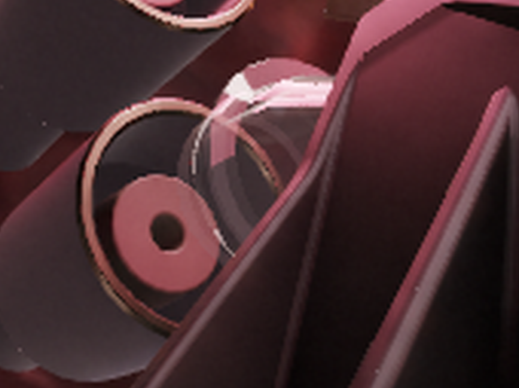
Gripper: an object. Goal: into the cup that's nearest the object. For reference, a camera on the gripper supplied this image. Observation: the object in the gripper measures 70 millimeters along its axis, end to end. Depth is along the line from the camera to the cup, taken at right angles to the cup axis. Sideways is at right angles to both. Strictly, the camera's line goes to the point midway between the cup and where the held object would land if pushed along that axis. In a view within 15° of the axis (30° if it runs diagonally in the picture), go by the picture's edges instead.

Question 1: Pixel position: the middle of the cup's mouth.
(196,216)

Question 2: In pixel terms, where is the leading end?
(250,192)

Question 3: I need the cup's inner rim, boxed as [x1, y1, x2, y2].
[94, 112, 286, 326]

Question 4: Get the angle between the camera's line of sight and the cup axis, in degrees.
36 degrees

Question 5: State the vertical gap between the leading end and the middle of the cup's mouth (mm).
7.7 mm

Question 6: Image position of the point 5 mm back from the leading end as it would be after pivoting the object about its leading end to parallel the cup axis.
(269,180)

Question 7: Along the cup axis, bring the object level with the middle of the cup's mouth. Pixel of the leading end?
(222,207)

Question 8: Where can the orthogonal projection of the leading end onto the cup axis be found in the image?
(223,200)

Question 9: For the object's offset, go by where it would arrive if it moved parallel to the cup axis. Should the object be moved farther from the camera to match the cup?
No

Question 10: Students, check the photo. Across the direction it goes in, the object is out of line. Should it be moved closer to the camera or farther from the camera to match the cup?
Closer

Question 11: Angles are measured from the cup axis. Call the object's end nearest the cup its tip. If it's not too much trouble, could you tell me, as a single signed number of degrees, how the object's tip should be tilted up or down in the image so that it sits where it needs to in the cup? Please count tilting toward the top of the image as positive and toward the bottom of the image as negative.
-4°
